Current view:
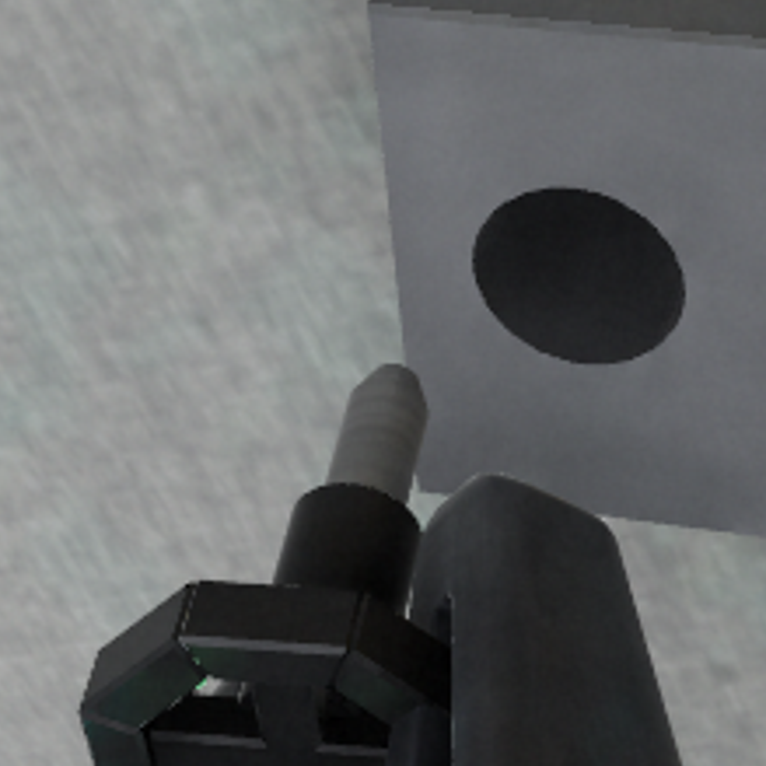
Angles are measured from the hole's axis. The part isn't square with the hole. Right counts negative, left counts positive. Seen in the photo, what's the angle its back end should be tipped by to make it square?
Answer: 8°
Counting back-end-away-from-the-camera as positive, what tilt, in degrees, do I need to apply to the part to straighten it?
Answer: -3 degrees
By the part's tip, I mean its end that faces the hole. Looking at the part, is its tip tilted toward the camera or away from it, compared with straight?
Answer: toward
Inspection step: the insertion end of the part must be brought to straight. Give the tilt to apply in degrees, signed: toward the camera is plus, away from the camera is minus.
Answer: -3°
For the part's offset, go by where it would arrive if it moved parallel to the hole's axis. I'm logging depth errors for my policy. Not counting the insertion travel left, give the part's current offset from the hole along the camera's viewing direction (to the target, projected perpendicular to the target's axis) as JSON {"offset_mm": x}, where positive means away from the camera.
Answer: {"offset_mm": -1}
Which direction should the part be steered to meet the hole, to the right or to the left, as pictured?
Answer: It should be steered to the right.
